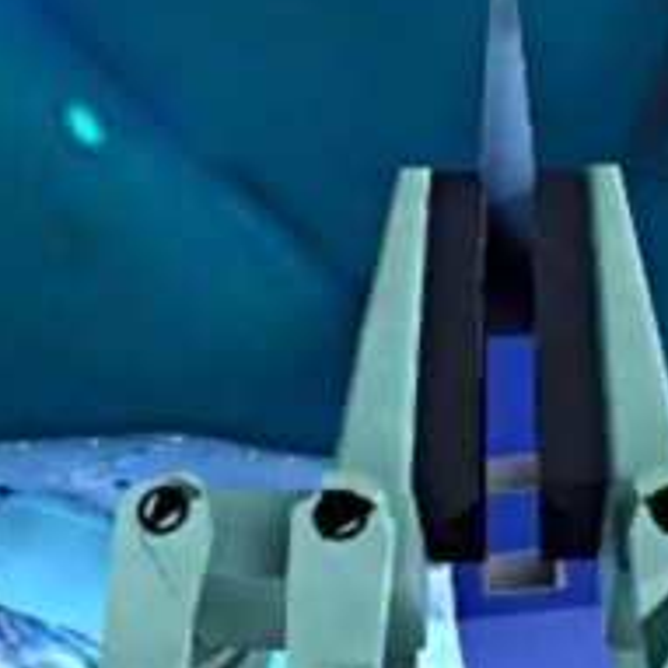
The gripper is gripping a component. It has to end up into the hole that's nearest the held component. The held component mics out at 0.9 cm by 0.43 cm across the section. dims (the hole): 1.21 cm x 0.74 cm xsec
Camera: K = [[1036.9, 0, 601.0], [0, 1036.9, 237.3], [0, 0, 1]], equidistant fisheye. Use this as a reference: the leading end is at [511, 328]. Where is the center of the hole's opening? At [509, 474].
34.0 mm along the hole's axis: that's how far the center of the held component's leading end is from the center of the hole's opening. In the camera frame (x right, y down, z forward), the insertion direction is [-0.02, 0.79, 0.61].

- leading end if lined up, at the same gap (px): [501, 336]
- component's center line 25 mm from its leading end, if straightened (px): [505, 200]
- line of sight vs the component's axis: 47.3°
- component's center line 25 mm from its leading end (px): [507, 200]
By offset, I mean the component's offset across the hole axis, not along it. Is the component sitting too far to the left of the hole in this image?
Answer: No
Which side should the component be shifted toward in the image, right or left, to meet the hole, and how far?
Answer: Left, 2 mm
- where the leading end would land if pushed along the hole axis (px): [519, 466]
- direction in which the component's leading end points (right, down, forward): [-0.03, 0.79, 0.61]
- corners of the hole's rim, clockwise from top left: [474, 462], [540, 455], [545, 486], [478, 493]
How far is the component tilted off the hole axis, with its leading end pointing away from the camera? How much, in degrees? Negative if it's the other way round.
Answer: +0.1
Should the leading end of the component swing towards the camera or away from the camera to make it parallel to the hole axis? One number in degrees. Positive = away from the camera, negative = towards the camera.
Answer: -0.1
